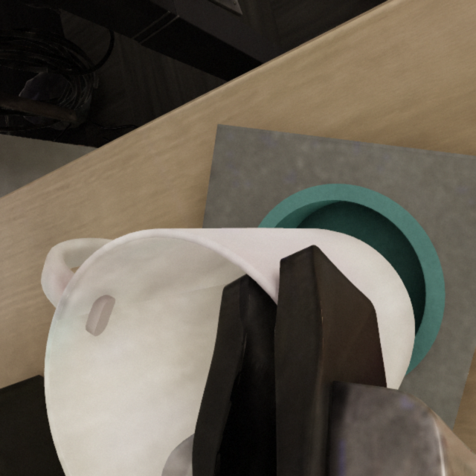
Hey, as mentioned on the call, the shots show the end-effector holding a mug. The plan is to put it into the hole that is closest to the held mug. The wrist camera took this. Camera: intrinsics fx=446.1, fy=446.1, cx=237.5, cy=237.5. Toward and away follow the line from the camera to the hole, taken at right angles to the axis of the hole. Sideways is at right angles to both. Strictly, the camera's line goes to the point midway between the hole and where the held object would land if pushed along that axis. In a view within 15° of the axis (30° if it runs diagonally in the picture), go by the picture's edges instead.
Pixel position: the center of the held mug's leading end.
(320, 320)

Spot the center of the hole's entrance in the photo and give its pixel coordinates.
(330, 290)

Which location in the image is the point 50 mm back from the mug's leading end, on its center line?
(249, 364)

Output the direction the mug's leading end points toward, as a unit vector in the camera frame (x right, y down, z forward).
[0.53, -0.07, 0.85]

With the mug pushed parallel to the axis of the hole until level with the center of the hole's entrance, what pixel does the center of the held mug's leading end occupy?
(334, 311)
